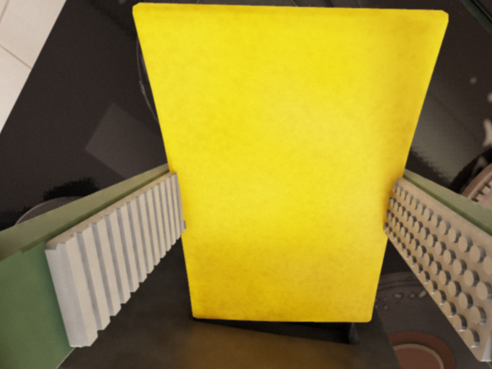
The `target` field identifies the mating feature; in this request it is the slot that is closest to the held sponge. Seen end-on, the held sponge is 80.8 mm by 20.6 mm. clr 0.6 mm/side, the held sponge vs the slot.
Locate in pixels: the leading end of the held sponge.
(282, 305)
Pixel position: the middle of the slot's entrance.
(275, 318)
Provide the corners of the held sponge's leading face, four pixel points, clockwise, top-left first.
(203, 287), (361, 291), (371, 325), (192, 320)
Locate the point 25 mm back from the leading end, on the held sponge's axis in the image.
(283, 265)
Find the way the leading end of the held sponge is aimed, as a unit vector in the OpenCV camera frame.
[-0.02, 0.86, 0.50]
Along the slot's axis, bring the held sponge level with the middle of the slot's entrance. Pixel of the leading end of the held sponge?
(278, 322)
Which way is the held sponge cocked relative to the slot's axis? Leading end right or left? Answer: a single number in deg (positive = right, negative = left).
7
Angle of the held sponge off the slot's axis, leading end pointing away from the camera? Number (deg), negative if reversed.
13
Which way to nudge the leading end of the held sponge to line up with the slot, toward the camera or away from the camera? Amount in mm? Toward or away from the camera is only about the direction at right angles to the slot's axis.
3 mm away
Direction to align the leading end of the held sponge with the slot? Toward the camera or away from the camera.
Away
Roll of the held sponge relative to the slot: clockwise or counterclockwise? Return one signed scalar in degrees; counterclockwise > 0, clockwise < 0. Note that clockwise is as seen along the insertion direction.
1
